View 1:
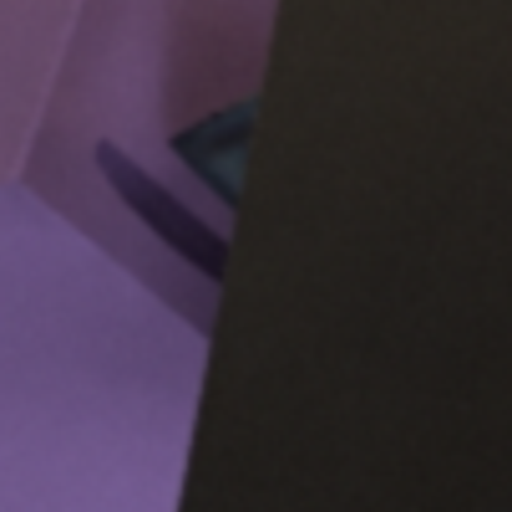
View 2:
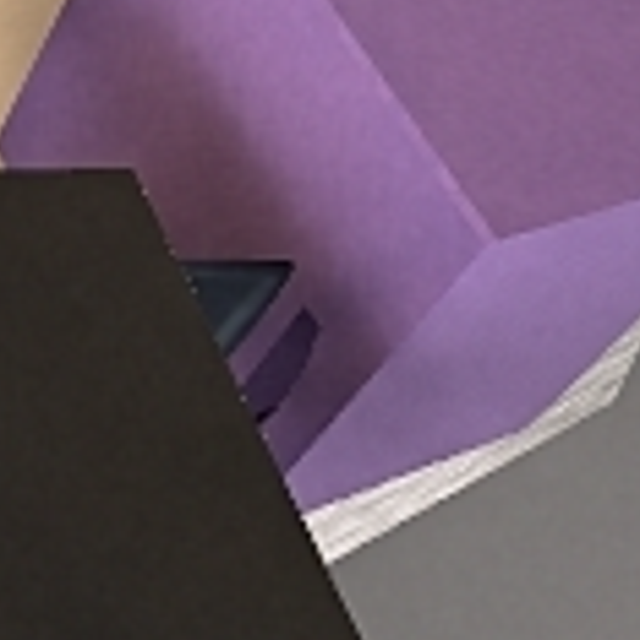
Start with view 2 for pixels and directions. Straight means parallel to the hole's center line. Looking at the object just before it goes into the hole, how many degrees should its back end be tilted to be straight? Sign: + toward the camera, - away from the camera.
+4°
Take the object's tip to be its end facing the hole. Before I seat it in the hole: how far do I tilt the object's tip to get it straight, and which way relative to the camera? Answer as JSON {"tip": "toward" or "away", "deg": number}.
{"tip": "away", "deg": 4}
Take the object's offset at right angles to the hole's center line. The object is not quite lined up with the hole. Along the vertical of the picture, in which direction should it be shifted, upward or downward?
Downward
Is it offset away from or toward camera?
Toward
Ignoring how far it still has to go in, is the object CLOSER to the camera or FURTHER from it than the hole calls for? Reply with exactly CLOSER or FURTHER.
CLOSER
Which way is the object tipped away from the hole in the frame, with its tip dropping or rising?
dropping
